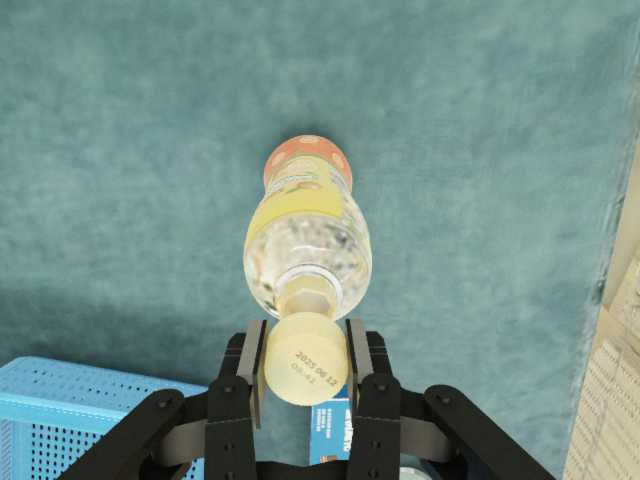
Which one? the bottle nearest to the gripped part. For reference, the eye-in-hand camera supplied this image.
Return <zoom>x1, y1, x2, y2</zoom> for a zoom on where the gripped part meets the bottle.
<zoom>240, 280, 380, 420</zoom>
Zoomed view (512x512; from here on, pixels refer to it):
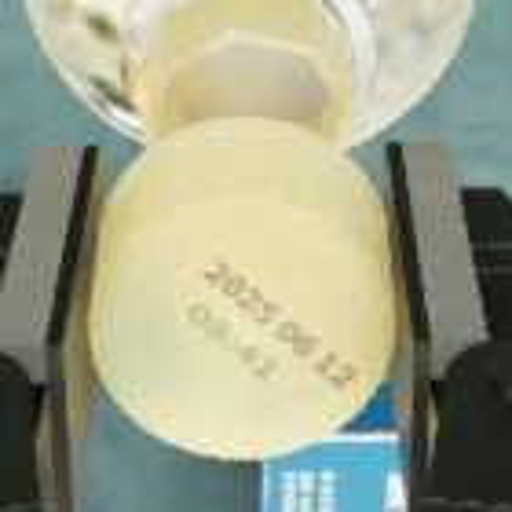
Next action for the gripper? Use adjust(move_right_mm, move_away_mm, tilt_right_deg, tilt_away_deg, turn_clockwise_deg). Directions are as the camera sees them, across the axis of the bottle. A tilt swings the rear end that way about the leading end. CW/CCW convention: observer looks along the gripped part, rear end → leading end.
adjust(0.5, -0.3, 1, 5, 0)
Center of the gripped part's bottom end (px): (244, 246)
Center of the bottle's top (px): (248, 124)
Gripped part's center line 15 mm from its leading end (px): (242, 327)
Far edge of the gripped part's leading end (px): (244, 370)
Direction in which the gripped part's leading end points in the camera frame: [-0.01, -0.33, 0.94]
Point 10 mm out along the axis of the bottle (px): (248, 172)
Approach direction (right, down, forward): [-0.02, -0.40, 0.92]
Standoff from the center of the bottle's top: 0.0235 m
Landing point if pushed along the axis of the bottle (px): (244, 126)
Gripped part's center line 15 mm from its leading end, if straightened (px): (243, 337)
